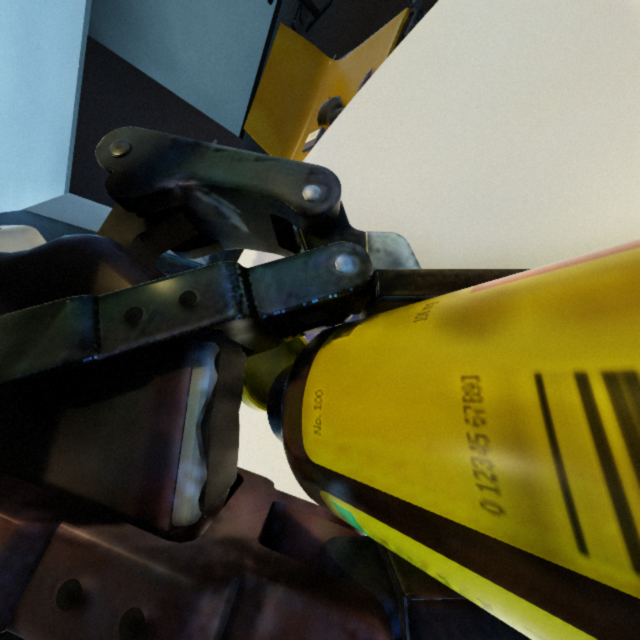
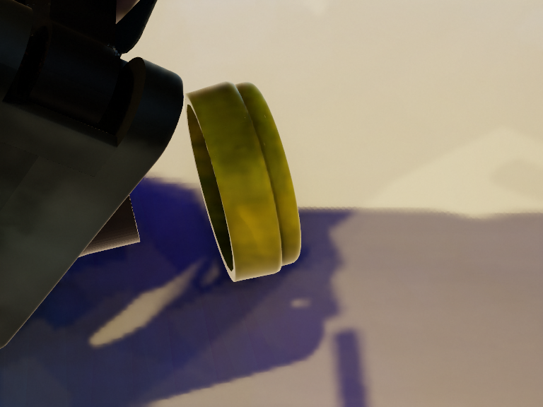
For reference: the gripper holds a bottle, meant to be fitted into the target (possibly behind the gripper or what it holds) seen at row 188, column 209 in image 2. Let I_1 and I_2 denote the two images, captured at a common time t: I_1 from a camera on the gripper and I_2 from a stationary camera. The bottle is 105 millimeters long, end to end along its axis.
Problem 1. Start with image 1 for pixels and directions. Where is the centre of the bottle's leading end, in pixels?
(303, 402)
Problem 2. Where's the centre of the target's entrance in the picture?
(281, 366)
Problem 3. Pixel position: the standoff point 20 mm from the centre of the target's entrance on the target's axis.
(308, 361)
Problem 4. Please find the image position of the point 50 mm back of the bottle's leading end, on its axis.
(436, 415)
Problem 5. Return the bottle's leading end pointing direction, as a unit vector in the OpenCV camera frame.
[-0.63, 0.22, 0.75]
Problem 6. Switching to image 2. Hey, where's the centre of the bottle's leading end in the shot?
(123, 171)
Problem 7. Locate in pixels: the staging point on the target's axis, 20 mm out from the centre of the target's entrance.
(111, 213)
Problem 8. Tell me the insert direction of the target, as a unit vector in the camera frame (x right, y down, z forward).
[0.96, -0.25, 0.15]
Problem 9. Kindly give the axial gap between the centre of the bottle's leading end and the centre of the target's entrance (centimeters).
1.55 cm
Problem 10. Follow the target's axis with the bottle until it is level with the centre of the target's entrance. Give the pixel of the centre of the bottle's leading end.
(194, 153)
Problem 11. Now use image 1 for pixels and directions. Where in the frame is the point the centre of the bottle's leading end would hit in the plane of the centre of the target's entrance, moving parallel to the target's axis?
(282, 401)
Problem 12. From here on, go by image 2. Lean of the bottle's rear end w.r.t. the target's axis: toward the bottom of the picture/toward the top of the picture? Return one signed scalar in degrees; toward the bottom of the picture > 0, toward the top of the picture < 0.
-1
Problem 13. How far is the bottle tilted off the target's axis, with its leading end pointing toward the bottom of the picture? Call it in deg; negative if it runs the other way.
1
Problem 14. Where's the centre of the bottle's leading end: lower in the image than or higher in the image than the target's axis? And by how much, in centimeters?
Higher, 0.77 cm
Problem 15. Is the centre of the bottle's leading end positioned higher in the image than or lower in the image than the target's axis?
Higher
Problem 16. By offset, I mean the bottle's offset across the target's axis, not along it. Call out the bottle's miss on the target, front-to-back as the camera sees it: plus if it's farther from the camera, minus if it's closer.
+12.9 mm
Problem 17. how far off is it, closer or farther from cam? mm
farther, 12.9 mm
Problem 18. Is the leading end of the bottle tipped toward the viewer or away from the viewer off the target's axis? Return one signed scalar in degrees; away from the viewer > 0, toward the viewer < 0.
-1
